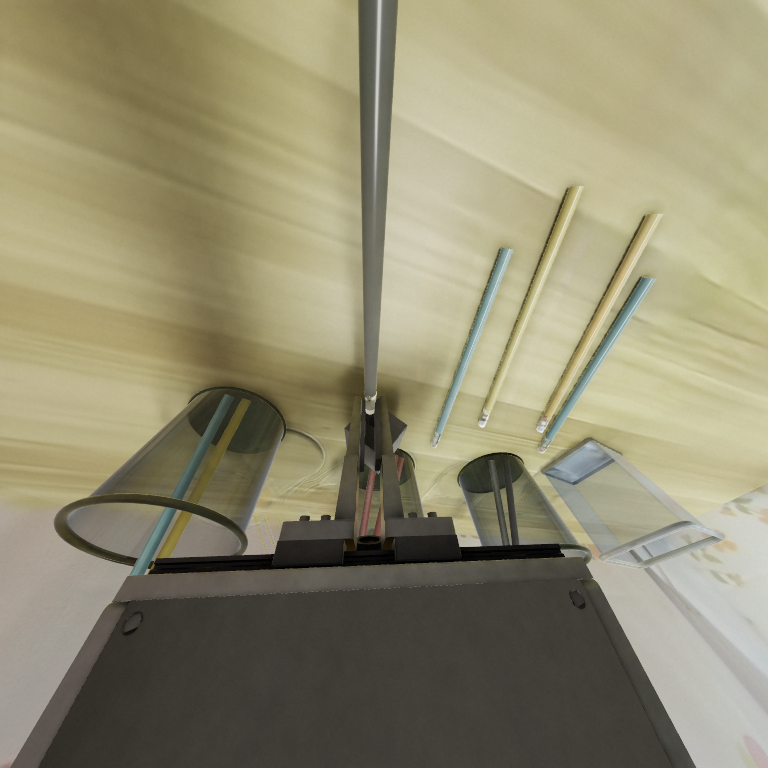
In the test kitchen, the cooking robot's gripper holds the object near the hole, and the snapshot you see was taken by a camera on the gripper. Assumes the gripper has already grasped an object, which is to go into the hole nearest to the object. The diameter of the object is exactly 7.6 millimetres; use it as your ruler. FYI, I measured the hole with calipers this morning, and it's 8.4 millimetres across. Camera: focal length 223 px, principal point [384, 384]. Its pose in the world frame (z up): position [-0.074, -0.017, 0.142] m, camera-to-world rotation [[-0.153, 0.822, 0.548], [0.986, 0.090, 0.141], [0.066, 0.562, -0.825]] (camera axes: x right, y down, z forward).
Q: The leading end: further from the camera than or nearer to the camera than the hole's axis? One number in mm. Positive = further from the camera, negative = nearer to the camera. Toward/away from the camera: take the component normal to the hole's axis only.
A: -1.2

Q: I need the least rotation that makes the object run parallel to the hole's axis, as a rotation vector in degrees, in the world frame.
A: [-1, 1, -2]

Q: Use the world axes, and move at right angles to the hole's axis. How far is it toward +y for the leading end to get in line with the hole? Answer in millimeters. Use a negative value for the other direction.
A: 3.4

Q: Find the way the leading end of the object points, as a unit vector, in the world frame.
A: [0.94, 0.11, -0.33]

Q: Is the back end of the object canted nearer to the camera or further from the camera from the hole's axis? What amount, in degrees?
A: 0°

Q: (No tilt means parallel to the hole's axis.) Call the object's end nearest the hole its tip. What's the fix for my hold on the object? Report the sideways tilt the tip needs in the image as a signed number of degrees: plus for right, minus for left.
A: -2°

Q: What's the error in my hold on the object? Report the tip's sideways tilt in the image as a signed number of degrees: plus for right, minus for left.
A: 2°

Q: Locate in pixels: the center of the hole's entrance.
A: [373, 421]

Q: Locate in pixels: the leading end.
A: [370, 410]

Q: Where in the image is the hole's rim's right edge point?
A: [379, 422]

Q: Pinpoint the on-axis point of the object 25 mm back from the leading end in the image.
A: [370, 390]

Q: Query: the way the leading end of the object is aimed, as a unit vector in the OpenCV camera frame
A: [-0.06, 0.59, 0.80]

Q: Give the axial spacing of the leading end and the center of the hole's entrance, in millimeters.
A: 18.0
